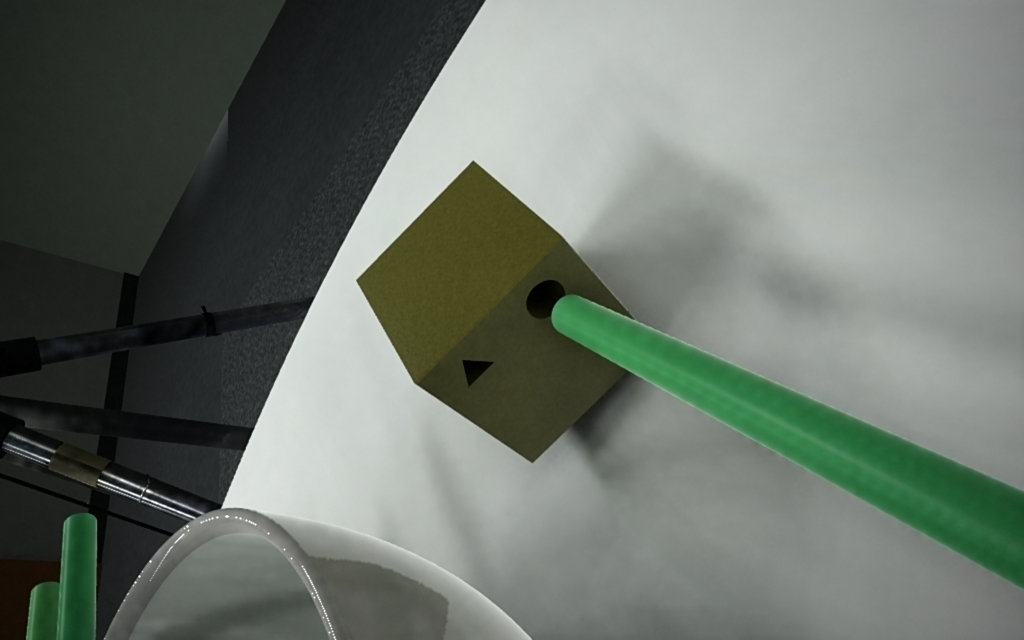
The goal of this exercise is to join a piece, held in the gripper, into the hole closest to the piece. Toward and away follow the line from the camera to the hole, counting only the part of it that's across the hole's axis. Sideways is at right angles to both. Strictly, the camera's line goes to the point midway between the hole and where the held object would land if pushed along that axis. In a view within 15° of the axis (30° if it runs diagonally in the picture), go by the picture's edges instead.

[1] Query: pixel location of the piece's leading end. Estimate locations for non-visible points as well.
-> (569, 314)

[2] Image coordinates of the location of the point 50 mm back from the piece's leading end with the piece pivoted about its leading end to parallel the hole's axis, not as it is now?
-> (743, 490)

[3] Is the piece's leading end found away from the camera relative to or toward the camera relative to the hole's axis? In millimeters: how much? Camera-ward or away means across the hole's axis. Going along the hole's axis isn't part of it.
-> toward, 1.2 mm

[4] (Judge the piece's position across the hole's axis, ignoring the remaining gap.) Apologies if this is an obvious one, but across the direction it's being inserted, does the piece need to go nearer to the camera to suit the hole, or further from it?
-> further

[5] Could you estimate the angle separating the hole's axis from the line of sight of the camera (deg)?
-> 42°

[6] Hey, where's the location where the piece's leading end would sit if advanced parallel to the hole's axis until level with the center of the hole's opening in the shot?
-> (547, 292)

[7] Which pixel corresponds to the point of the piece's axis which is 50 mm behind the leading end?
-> (753, 407)

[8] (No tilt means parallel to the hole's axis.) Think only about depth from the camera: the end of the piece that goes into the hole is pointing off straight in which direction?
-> Away from the camera

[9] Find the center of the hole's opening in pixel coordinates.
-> (545, 299)

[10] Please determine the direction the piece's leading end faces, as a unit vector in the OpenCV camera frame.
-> [-0.41, -0.25, 0.87]

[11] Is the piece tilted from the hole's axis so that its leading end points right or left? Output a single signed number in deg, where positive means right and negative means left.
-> -10

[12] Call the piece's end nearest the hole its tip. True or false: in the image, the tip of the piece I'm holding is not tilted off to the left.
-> False
